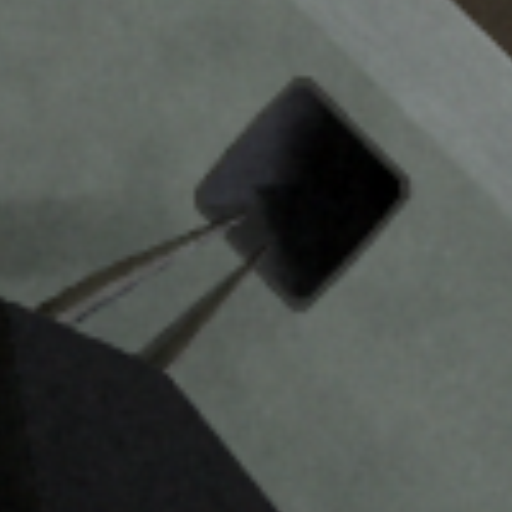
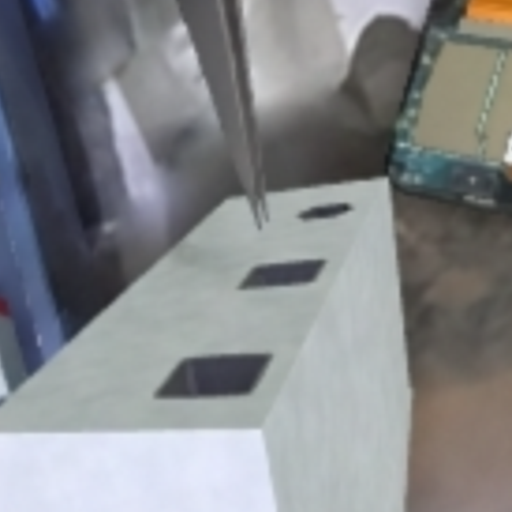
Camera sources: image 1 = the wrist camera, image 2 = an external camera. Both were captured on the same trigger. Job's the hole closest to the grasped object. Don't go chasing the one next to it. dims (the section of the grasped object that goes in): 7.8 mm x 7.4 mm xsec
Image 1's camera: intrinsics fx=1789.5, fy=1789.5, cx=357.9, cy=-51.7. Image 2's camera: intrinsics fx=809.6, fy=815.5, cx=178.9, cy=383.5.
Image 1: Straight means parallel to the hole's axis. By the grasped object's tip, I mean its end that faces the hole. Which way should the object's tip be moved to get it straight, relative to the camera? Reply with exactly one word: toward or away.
toward
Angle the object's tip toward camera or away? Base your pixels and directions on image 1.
toward
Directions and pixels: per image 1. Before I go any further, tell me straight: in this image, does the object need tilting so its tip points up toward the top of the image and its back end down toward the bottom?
No
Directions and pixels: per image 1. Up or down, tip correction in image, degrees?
Down 9°
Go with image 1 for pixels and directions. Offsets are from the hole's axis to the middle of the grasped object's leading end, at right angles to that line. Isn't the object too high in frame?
No
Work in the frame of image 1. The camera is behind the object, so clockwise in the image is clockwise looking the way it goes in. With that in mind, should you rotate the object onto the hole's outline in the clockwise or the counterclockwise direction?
Rotate it in the counterclockwise direction.
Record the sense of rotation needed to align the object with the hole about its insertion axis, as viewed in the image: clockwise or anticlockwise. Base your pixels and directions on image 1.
anticlockwise
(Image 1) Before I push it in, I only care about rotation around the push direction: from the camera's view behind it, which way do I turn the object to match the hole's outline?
Counterclockwise
